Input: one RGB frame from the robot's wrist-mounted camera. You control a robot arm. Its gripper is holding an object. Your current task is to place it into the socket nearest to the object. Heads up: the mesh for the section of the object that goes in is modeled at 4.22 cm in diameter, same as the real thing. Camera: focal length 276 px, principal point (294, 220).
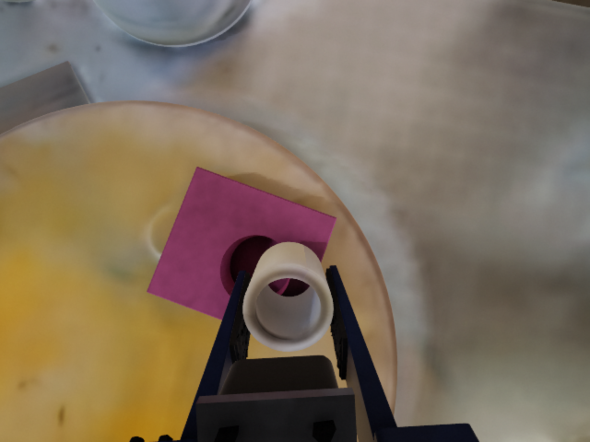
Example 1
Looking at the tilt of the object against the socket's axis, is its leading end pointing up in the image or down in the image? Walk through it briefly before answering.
Leading end at (289, 274)
30 mm back along its center line: (288, 294)
If it were straight, that would be at (288, 281)
The difference has a component of 13.2 px down in the image
At about 1.93 px/mm, that's 13.2 / 1.93 = 6.8 mm
Its back end leans asin(6.8 / 30) = 13° that way, so its leading end points up in the image
Final answer: up

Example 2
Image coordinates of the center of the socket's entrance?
(255, 270)

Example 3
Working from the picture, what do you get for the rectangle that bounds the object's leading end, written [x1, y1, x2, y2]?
[256, 241, 322, 305]

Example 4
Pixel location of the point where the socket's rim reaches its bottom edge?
(255, 306)

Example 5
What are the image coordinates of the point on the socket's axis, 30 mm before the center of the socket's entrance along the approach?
(248, 276)

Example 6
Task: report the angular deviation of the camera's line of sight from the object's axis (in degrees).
20 degrees

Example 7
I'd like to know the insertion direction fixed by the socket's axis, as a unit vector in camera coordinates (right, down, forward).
[-0.01, 0.07, 1.00]

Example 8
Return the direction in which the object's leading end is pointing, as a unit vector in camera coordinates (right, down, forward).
[-0.01, -0.16, 0.99]

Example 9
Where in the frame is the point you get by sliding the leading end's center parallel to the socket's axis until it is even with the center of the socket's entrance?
(289, 273)
